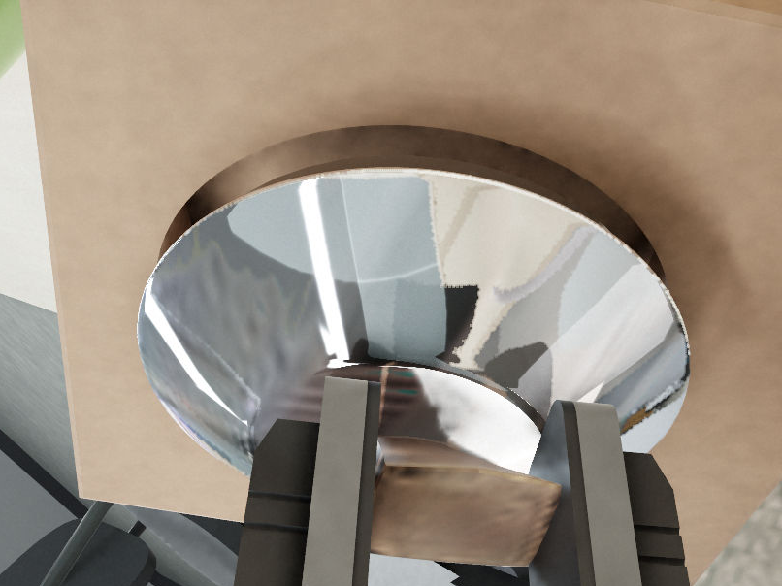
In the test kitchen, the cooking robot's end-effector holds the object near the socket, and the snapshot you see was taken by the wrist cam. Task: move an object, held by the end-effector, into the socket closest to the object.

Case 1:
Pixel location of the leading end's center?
x=414, y=339
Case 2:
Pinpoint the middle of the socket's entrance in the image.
x=410, y=324
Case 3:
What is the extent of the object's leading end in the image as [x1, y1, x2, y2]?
[175, 154, 658, 473]
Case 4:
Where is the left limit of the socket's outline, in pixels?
x=157, y=299
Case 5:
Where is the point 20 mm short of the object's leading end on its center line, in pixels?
x=403, y=449
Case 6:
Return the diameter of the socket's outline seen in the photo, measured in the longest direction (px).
515
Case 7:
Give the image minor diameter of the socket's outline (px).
334
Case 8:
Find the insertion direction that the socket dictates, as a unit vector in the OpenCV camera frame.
[0.07, -0.79, 0.61]
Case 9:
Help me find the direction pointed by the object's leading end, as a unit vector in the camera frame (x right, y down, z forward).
[0.07, -0.78, 0.62]
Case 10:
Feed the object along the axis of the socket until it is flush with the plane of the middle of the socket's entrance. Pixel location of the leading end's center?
x=419, y=289
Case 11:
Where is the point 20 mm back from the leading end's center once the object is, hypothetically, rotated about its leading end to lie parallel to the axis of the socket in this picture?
x=404, y=451
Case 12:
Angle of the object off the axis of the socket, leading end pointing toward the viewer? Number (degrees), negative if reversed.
-1
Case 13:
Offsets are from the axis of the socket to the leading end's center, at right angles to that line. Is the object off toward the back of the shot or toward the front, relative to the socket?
Toward the front
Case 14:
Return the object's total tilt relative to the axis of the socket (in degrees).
1
